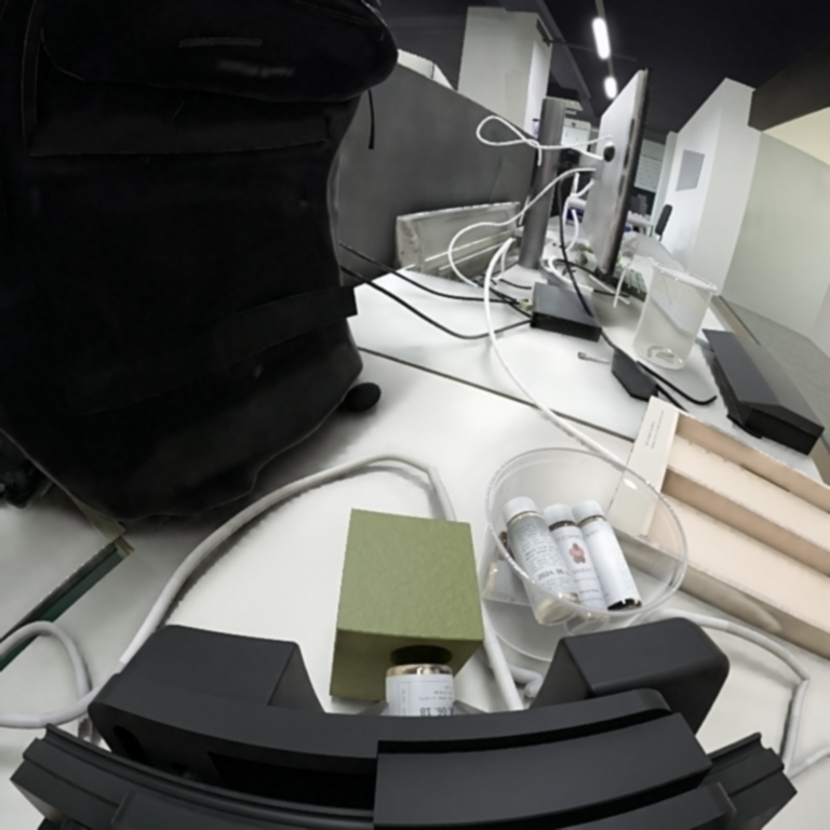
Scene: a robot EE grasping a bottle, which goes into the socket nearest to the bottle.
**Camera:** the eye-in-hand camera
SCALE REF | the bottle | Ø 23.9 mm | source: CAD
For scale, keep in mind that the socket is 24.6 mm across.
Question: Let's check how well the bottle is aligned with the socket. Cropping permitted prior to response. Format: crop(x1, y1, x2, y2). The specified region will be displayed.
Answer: crop(350, 590, 490, 730)
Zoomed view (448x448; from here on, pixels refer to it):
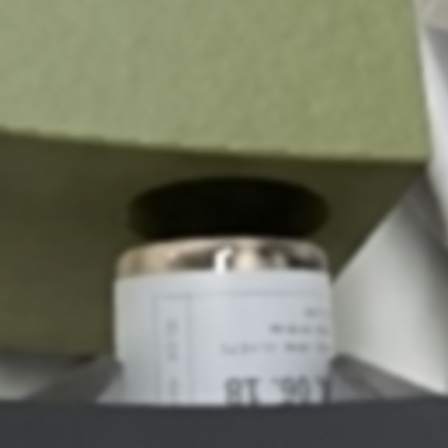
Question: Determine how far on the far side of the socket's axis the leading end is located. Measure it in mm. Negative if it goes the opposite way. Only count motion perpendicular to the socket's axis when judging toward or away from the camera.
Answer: -4
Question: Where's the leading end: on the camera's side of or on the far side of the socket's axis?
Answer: Camera's side
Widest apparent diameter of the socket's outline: 209 px
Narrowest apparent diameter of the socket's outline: 76 px
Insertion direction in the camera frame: [-0.01, -0.57, 0.82]
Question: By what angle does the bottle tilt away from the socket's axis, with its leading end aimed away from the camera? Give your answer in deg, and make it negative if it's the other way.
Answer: -13.3
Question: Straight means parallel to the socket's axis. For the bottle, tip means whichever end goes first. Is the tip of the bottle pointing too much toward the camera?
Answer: Yes
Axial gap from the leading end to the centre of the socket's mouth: 6 mm
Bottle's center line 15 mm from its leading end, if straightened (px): x=223, y=370
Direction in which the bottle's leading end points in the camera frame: [-0.03, -0.74, 0.67]
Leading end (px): x=220, y=250
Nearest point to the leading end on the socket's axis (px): x=227, y=261
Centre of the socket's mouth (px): x=226, y=217
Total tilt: 13.3°
